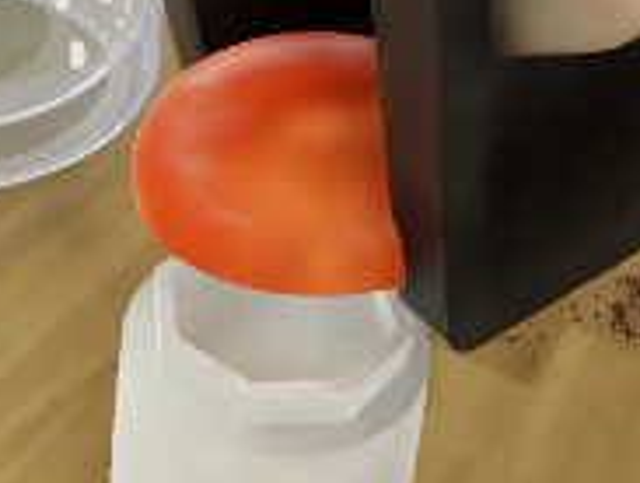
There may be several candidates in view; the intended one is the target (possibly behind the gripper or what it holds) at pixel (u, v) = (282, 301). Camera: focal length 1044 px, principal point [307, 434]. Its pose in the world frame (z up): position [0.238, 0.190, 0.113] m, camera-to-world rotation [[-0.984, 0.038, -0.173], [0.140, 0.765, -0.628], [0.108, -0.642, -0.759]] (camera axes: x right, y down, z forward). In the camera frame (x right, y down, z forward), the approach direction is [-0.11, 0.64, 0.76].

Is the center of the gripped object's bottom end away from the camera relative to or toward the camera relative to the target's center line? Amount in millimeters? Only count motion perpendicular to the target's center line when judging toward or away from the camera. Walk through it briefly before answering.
Bottom at [317, 189], target at [282, 301]
Gap along the axis ≈ 11.9 mm
Pushed straight on, it lands at [301, 298]
Its miss has a component of 5.5 px away from the camera
Scale that way ≈ 7.57 px/mm
Offset = 5.5 / 7.57 = 0.7 mm
So: 0.7 mm away
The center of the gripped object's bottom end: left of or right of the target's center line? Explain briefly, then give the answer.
Bottom at [317, 189], target at [282, 301]
Gap along the axis ≈ 11.9 mm
Pushed straight on, it lands at [301, 298]
Its miss has a component of 18.4 px right
Scale that way ≈ 11.17 px/mm
Offset = 18.4 / 11.17 = 1.6 mm
So: Right
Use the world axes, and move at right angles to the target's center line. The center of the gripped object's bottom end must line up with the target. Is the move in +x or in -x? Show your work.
Move right ≈ -1.6 mm, along [-0.98, 0.22, 0.00]
Move away from the camera ≈ -0.7 mm, along [-0.22, -0.98, 0.00]
x: -1.6 × -0.98 + -0.7 × -0.22 = 1.7 mm
So: +x
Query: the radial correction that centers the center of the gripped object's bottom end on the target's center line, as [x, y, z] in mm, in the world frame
[1.8, 0.3, 0.0]
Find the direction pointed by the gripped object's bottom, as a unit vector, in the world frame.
[-0.08, 0.10, -0.99]
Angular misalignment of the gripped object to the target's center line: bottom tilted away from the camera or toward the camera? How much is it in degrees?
4° toward
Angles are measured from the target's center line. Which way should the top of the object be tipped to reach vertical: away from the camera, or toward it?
toward
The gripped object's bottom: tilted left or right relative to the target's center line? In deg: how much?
6° right
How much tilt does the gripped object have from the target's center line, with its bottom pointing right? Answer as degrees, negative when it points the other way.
6
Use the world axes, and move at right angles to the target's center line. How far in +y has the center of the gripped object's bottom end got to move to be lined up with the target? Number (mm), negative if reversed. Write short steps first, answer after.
Move right ≈ -1.6 mm, along [-0.98, 0.22, 0.00]
Move away from the camera ≈ -0.7 mm, along [-0.22, -0.98, 0.00]
y: -1.6 × 0.22 + -0.7 × -0.98 = 0.3 mm
So: 0.3
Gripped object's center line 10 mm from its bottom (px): [319, 72]
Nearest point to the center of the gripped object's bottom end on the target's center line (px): [296, 192]
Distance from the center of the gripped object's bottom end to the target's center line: 1.8 mm
